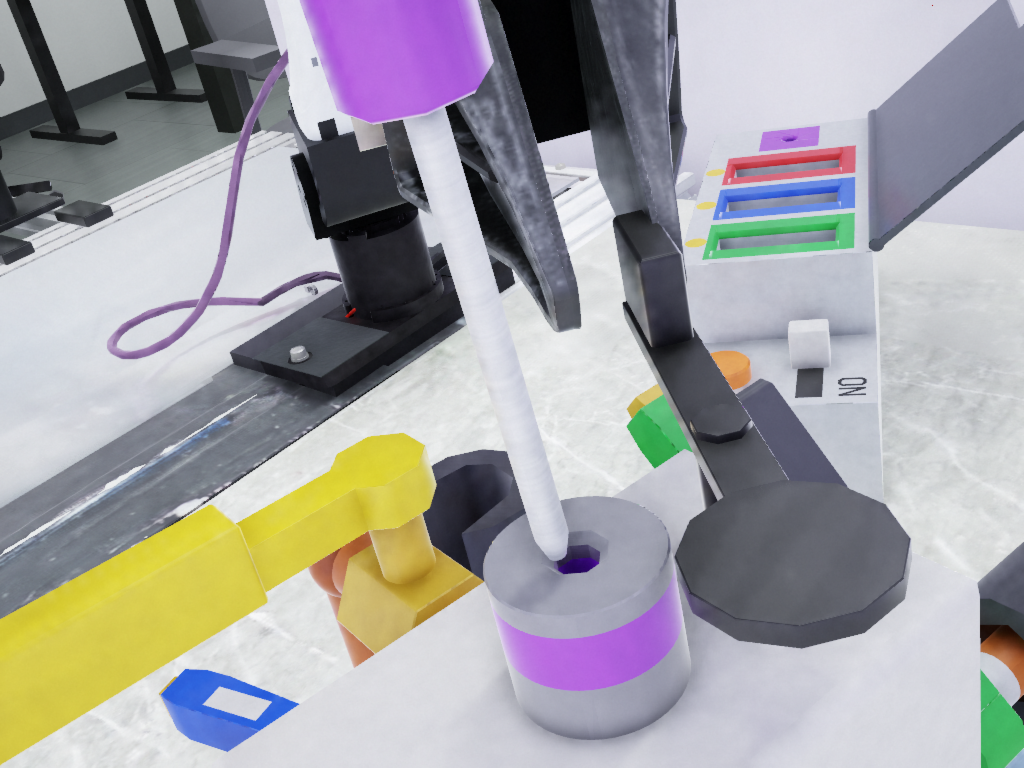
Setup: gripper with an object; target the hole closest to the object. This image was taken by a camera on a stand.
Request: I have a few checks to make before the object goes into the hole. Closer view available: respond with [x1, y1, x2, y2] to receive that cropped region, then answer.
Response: [420, 350, 740, 670]
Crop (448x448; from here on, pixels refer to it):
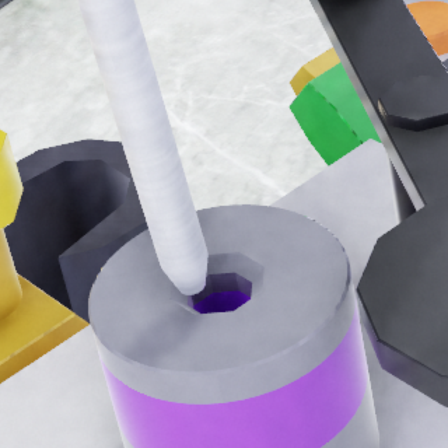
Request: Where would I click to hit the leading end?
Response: (192, 287)
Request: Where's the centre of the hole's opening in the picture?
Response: (217, 282)
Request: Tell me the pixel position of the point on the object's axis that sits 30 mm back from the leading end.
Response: (120, 49)
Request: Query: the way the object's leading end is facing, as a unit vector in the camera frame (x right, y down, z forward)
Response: [0.25, 0.82, 0.52]
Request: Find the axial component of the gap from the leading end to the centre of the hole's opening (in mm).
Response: 2.4 mm
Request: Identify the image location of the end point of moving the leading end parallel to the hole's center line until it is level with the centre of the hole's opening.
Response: (197, 306)
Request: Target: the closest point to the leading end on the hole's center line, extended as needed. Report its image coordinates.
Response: (213, 264)
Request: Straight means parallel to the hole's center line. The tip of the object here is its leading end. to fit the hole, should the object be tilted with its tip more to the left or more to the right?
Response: left
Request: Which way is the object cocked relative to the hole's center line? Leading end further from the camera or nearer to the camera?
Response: further
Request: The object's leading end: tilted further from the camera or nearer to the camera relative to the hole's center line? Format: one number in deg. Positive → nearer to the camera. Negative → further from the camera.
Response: -2
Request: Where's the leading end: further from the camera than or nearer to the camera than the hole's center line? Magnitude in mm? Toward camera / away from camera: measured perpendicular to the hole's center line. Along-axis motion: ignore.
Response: nearer, 3.0 mm
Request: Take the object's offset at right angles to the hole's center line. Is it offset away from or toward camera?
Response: Toward
